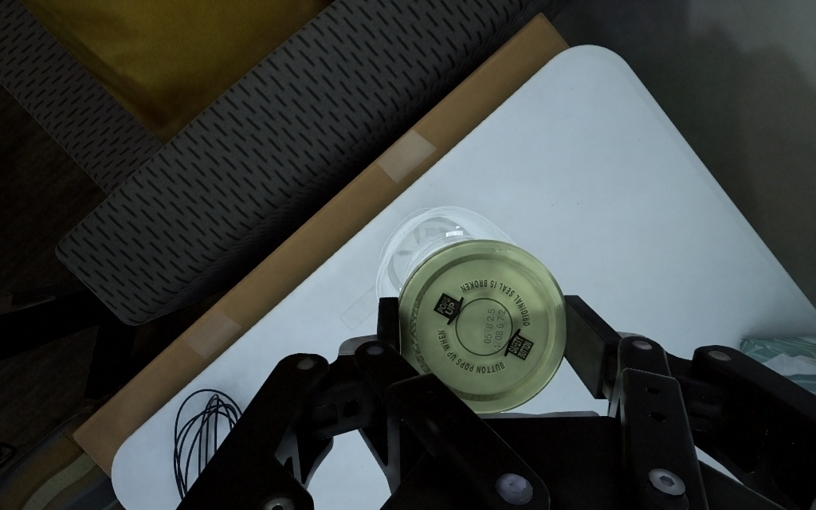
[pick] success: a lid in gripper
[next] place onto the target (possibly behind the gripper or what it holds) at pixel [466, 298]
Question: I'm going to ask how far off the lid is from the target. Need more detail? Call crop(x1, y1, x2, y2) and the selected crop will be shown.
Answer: crop(330, 160, 620, 450)
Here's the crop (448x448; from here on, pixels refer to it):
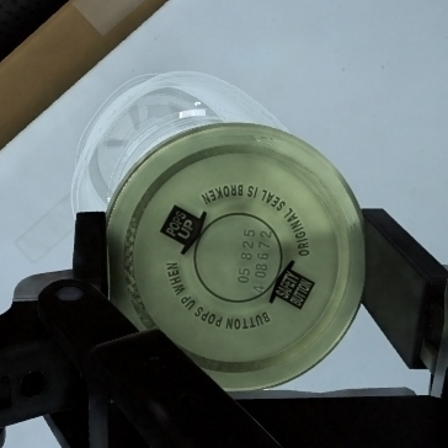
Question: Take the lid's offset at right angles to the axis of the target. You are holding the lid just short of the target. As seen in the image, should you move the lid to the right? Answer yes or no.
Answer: Yes
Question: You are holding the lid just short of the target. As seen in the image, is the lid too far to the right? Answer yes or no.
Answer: No
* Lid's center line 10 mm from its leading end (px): [236, 258]
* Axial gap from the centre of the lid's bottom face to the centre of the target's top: 35 mm
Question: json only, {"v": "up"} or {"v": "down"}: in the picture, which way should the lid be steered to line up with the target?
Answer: {"v": "up"}
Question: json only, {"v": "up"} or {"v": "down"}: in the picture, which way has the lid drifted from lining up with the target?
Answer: {"v": "down"}
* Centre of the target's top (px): [211, 213]
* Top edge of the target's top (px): [212, 118]
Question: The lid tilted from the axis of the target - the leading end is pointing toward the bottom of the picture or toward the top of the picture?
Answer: Down
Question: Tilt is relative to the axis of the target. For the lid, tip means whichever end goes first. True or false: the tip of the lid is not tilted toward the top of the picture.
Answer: True
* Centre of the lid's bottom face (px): [227, 251]
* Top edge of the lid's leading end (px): [227, 123]
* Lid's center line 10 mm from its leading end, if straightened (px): [236, 262]
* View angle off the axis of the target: 15°
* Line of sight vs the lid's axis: 15°
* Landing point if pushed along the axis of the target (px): [204, 222]
